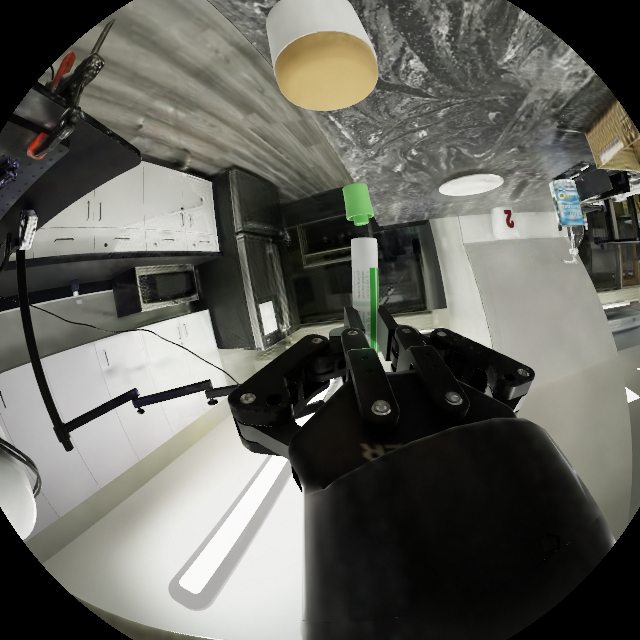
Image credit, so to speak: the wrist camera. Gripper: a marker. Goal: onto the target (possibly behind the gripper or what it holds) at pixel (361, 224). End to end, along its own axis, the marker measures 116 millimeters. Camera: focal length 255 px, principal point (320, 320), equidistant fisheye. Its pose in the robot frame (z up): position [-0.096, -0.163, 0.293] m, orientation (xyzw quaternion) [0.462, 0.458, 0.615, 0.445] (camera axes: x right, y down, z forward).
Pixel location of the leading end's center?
(363, 239)
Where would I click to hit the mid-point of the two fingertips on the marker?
(364, 319)
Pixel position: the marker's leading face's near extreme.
(363, 237)
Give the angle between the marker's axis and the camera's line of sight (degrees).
81.8°
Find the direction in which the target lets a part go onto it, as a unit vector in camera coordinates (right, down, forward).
[-0.16, -0.97, -0.15]
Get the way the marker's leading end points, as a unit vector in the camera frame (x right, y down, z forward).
[-0.04, -0.99, -0.17]
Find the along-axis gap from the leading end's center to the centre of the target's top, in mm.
11.1 mm
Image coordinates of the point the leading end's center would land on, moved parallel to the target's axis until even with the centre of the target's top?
(361, 222)
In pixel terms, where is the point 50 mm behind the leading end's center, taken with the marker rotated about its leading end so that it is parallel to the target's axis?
(375, 314)
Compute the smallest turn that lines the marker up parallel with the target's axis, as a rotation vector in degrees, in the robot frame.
[-7, -2, 0]
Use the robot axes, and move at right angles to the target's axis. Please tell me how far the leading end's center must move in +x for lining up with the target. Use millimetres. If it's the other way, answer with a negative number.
4.3
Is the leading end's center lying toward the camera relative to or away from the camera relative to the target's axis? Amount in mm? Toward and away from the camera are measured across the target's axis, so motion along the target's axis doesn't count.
Unclear from this view: probably between 14.0 mm toward and 1.0 mm away. I'd look again from closer, or from another side.
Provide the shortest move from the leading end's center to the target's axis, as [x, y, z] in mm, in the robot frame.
[4.3, 2.1, 0.0]
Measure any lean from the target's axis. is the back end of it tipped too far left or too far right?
left
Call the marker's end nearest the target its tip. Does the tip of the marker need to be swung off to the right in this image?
No.
